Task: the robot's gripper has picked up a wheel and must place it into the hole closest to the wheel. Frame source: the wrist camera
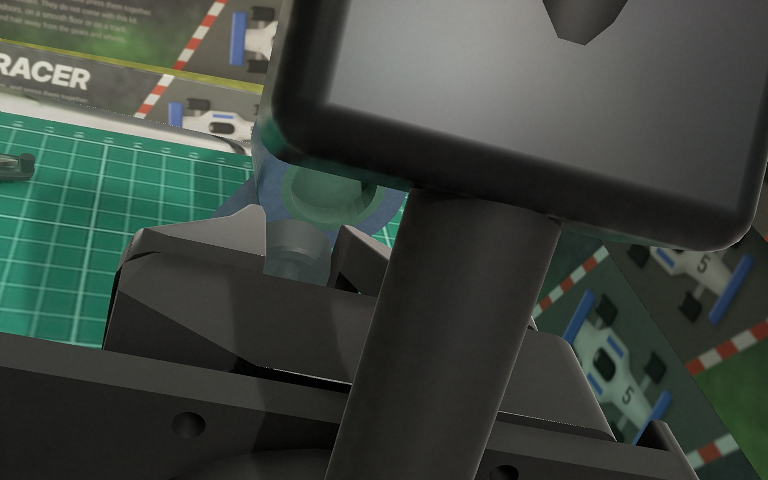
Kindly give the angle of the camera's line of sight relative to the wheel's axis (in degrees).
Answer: 44.2
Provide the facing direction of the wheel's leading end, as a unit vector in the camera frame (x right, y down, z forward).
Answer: [-0.02, -0.69, 0.73]
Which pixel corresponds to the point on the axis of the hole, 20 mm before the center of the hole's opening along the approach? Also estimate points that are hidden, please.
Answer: (345, 232)
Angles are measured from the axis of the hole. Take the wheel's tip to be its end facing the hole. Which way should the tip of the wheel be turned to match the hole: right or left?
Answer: Left
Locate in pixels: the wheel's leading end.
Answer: (289, 247)
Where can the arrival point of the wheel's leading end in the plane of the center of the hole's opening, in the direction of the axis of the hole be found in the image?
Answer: (281, 200)
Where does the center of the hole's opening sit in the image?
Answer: (334, 188)
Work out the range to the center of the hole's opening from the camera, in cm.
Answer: 22.6 cm
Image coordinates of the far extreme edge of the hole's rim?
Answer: (340, 222)
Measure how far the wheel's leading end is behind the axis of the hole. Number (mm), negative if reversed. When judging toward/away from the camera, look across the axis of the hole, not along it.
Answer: 0
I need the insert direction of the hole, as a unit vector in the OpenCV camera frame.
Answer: [-0.19, -0.61, 0.77]
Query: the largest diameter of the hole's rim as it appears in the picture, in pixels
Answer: 87
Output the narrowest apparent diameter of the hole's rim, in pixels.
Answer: 71
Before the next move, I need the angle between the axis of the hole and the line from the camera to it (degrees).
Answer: 35.1
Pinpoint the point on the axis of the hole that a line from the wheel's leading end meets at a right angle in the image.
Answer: (346, 234)
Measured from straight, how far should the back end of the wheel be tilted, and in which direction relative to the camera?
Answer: 4.1°, toward the camera
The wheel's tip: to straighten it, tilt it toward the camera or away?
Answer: Away, by 4.1°.
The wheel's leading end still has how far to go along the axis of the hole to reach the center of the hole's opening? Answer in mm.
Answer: 21 mm
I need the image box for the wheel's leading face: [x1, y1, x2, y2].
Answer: [247, 216, 331, 277]
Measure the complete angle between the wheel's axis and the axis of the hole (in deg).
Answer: 11.4
